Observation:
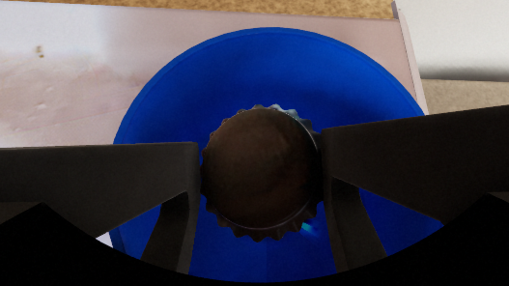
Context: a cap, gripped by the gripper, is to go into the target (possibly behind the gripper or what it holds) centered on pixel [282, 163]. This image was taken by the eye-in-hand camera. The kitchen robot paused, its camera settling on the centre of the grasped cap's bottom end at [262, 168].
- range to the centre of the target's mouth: 11.0 cm
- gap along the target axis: 11.5 mm
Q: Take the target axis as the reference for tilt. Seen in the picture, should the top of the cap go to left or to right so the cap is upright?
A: right
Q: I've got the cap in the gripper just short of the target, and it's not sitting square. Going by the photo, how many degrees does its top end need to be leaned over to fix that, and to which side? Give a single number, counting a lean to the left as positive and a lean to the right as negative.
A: -13.1°
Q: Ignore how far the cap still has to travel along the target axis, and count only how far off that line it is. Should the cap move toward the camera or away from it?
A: away
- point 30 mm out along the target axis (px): [298, 120]
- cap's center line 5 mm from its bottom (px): [258, 164]
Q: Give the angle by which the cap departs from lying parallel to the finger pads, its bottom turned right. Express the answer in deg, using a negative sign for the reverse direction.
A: 11.1
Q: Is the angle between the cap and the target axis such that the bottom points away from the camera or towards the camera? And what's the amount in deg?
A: 10.5° away
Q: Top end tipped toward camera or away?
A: toward
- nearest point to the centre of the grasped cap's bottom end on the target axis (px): [287, 149]
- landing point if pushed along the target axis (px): [259, 180]
